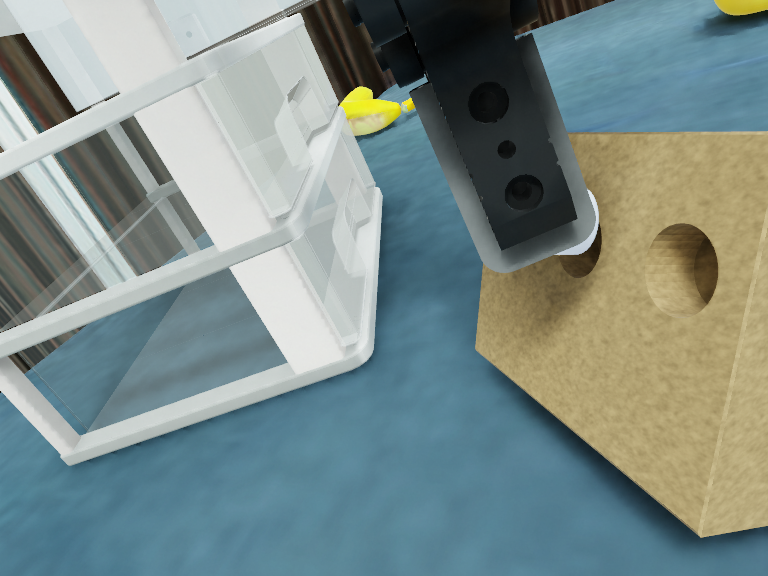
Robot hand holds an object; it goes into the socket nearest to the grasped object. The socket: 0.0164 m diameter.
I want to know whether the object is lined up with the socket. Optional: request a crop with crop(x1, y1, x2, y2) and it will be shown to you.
crop(480, 110, 710, 340)
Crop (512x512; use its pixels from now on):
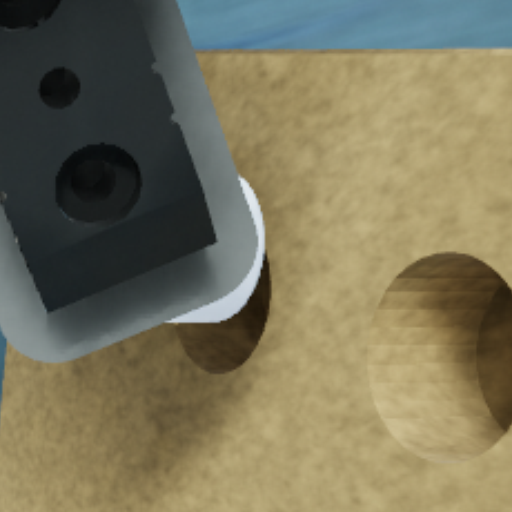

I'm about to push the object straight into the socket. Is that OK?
No. Move the object 4 mm down in the image and 3 mm farther from the camera. Then guide it straight in.

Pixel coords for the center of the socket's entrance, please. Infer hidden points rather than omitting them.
[217, 291]

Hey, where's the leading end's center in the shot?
[219, 246]

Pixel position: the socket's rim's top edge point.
[221, 208]

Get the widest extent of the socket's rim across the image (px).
166 px

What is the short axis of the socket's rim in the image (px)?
99 px

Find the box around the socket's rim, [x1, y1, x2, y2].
[171, 208, 270, 373]

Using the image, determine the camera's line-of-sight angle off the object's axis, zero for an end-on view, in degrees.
56 degrees

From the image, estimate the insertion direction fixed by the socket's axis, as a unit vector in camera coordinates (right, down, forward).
[0.96, -0.02, 0.28]

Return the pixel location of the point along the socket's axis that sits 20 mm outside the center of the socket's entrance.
[36, 291]

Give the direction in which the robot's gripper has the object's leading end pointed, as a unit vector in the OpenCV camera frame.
[0.96, -0.03, 0.27]

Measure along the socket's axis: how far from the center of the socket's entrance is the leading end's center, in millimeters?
2 mm

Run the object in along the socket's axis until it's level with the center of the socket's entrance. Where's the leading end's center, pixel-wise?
[238, 246]

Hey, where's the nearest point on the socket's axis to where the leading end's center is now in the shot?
[199, 291]
